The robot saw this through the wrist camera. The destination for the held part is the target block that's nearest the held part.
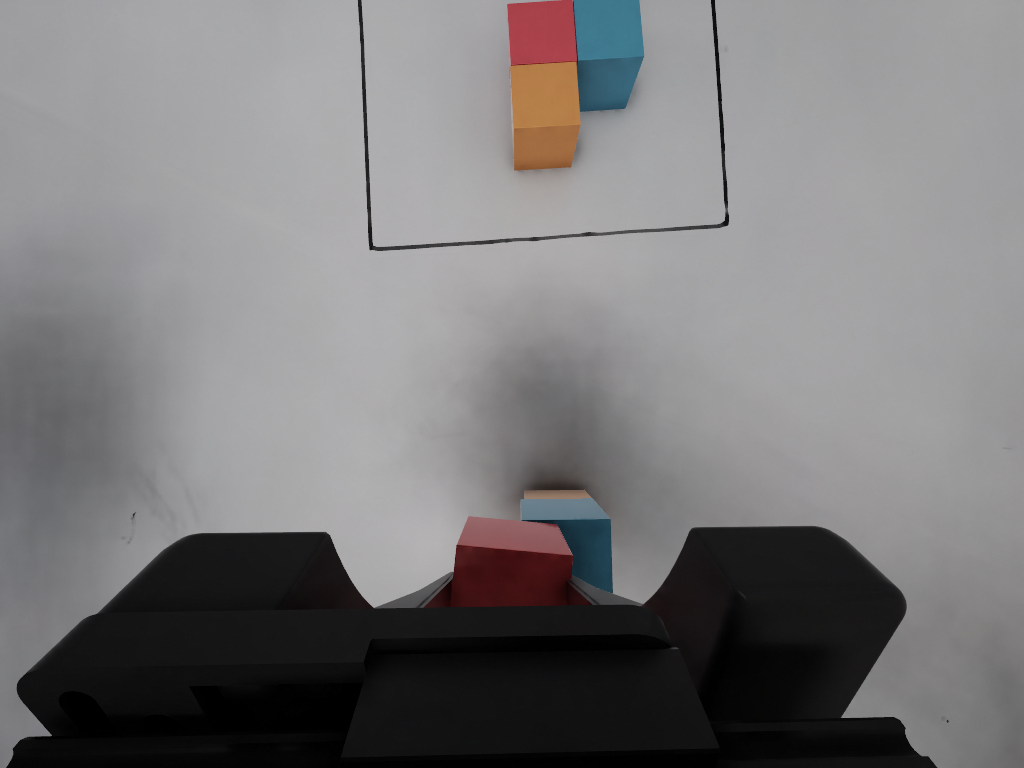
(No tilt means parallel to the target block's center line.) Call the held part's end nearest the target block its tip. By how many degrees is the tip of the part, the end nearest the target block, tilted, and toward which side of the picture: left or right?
2° to the left
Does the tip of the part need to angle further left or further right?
Further right
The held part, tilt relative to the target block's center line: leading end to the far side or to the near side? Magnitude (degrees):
far side, 2 degrees
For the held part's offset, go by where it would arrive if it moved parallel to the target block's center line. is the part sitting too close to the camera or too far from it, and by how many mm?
too close to the camera, 3.5 mm
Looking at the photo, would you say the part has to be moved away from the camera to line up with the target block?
Yes
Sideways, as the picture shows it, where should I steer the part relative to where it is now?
Further right
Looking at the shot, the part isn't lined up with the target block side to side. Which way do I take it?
Right
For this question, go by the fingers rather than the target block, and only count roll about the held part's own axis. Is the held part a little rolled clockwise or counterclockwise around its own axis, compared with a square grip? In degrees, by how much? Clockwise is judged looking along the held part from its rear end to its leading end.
clockwise, 6 degrees
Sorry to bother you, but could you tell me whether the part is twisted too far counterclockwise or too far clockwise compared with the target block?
Clockwise
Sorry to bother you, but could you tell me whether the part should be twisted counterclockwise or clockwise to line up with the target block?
Counterclockwise
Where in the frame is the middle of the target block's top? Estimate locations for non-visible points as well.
(567, 565)
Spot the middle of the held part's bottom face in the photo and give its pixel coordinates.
(508, 566)
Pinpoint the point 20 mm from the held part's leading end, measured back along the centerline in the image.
(508, 586)
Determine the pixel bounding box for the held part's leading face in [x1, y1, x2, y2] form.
[458, 515, 557, 618]
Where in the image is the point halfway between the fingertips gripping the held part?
(504, 580)
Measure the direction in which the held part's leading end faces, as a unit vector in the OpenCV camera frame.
[-0.02, 0.10, 0.99]
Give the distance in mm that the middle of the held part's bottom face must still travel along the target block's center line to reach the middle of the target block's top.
1.8 mm
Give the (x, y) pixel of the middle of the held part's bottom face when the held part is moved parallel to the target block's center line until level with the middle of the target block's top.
(508, 565)
